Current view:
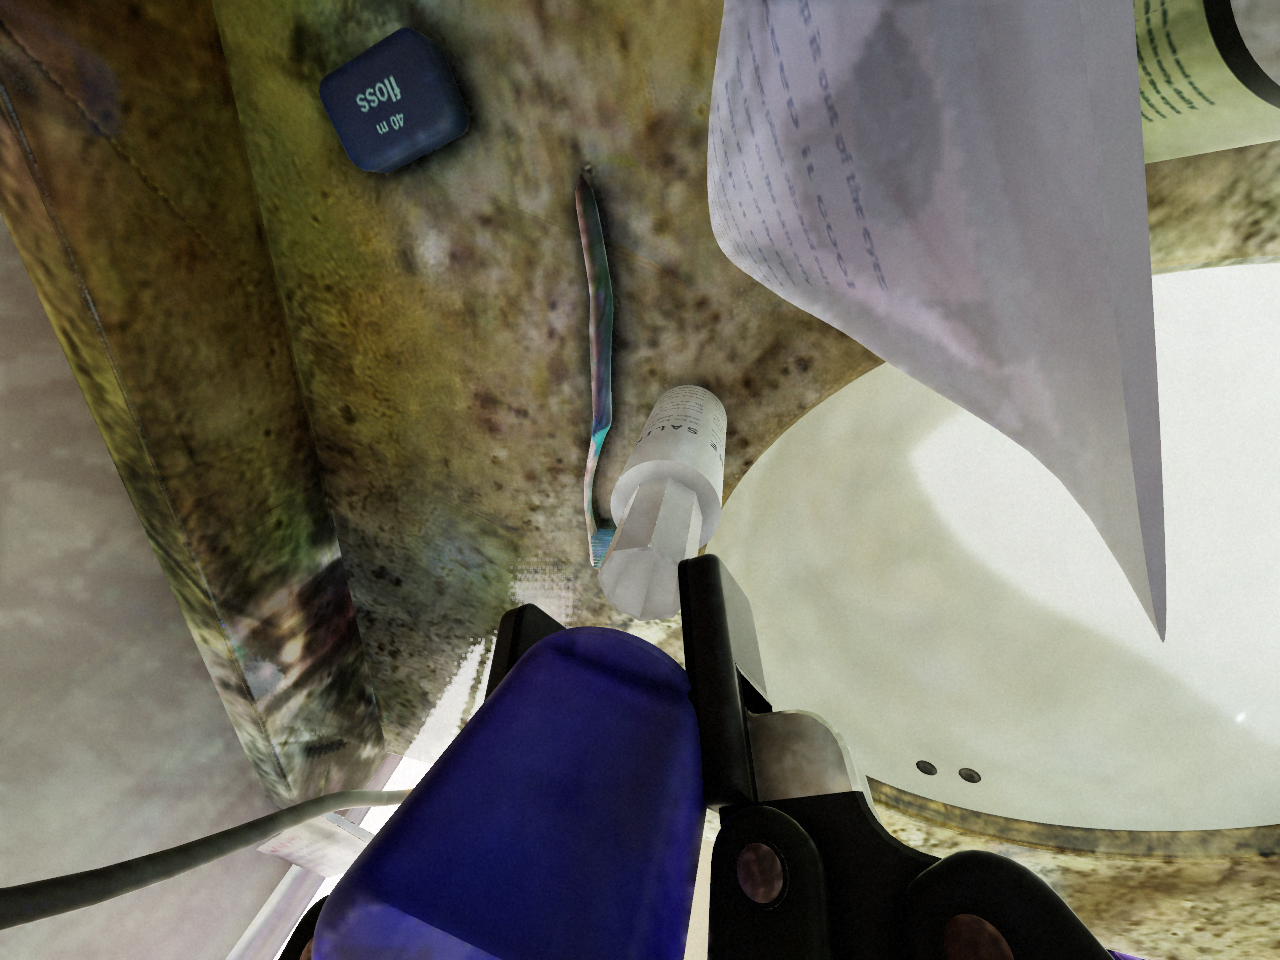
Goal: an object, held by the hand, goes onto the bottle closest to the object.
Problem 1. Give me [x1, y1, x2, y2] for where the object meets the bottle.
[170, 220, 910, 960]
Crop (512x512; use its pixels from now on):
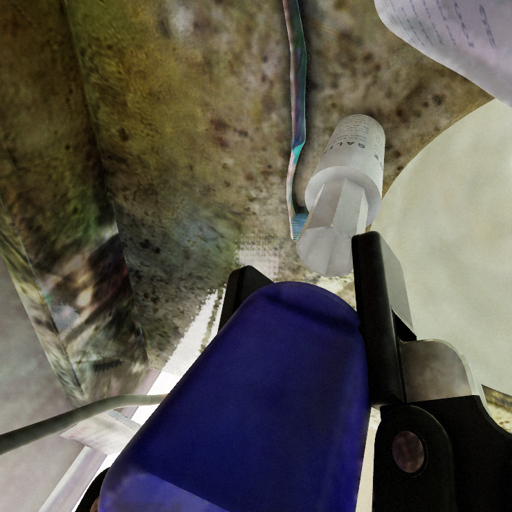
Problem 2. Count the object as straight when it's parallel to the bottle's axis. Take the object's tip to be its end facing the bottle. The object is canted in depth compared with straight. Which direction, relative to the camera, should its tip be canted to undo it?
Toward the camera
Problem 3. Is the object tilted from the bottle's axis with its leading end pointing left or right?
Right
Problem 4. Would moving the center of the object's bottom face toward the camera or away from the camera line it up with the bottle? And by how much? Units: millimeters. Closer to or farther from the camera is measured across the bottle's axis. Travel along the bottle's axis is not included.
Away, 6.6 mm
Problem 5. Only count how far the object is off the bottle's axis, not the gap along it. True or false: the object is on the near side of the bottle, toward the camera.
True
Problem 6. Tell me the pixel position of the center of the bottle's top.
[327, 252]
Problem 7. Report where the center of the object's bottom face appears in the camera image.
[301, 349]
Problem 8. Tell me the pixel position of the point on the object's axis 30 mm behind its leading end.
[237, 492]
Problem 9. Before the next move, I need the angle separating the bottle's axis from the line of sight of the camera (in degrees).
41°
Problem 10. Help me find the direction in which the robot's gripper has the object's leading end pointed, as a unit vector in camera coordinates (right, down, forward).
[0.24, -0.21, 0.95]
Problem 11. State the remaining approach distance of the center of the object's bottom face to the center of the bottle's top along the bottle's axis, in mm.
42.4 mm
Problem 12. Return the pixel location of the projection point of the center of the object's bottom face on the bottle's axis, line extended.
[296, 365]
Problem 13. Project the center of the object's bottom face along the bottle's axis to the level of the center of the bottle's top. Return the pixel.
[331, 238]
